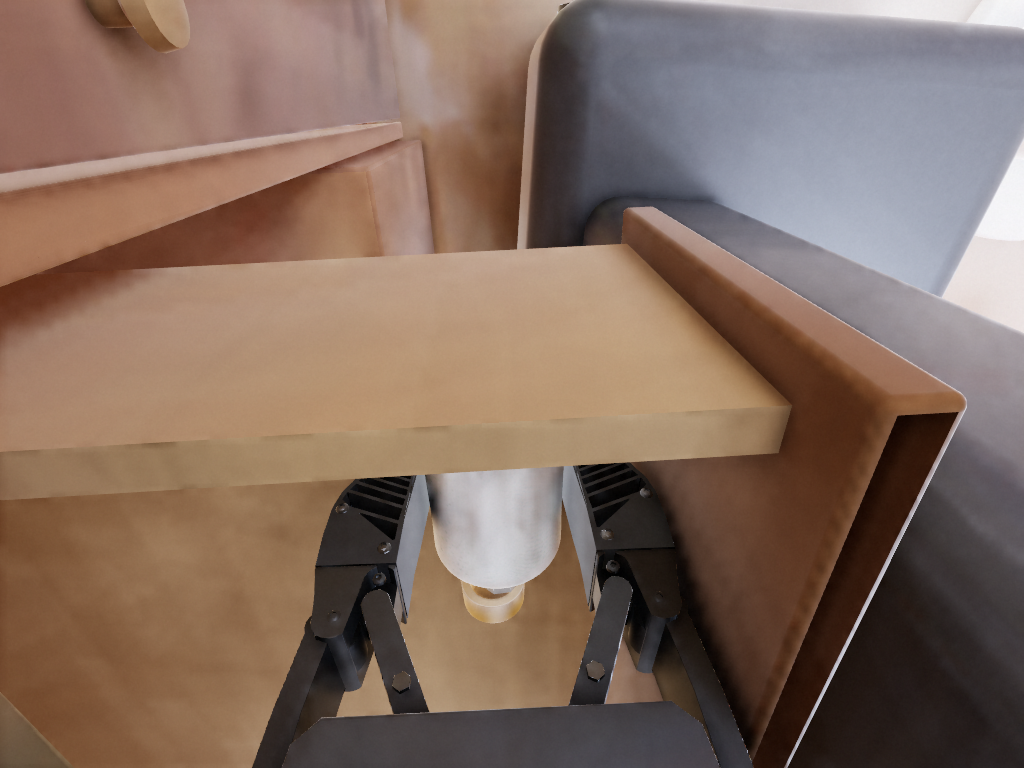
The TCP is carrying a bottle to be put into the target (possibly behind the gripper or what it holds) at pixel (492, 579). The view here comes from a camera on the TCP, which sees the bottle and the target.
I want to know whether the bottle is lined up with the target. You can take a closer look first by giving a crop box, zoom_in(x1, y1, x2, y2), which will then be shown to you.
zoom_in(390, 480, 570, 660)
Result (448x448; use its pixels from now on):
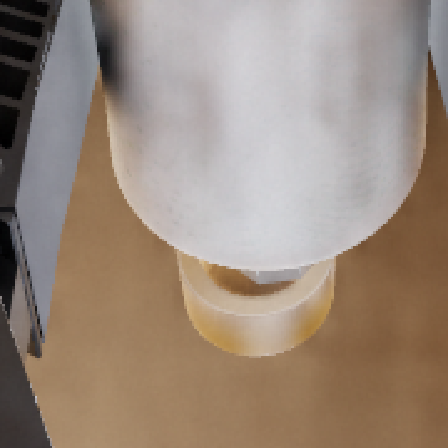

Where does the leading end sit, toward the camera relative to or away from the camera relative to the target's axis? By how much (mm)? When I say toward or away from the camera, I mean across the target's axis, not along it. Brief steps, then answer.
Leading end at (274, 239), target at (256, 247)
Gap along the axis ≈ 1.4 mm
Pushed straight in, it lands at (274, 244)
Its miss has a component of 0.8 px away from the camera
Scale that way ≈ 4.84 px/mm
Offset = 0.8 / 4.84 = 0.2 mm
Final answer: away, 0.2 mm

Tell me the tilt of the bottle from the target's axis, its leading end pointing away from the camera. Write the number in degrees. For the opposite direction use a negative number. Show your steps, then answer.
If it were straight, the bottle would be seen about 39° from end-on
It's seen about 39° from end-on
Its tail end leans 39 - 39 = 0°
Final answer: 0

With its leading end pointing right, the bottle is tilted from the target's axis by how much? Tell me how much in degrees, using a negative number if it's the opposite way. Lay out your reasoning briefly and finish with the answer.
Leading end at (274, 239)
30 mm back along its center line: (267, 113)
If it were straight, that would be at (266, 112)
The difference has a component of 0.7 px right
At about 6.26 px/mm, that's 0.7 / 6.26 = 0.1 mm
Its tail end leans asin(0.1 / 30) = 0° that way
Final answer: 0

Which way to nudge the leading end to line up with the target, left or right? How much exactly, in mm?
left, 3.2 mm

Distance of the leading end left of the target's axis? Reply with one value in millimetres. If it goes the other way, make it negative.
-3.2

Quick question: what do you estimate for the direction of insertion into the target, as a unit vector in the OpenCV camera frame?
[0.03, 0.87, 0.49]

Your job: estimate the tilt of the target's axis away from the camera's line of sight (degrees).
39°

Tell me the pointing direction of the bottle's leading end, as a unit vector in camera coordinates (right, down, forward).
[0.02, 0.87, 0.50]

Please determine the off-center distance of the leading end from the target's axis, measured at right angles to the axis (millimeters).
3.2 mm
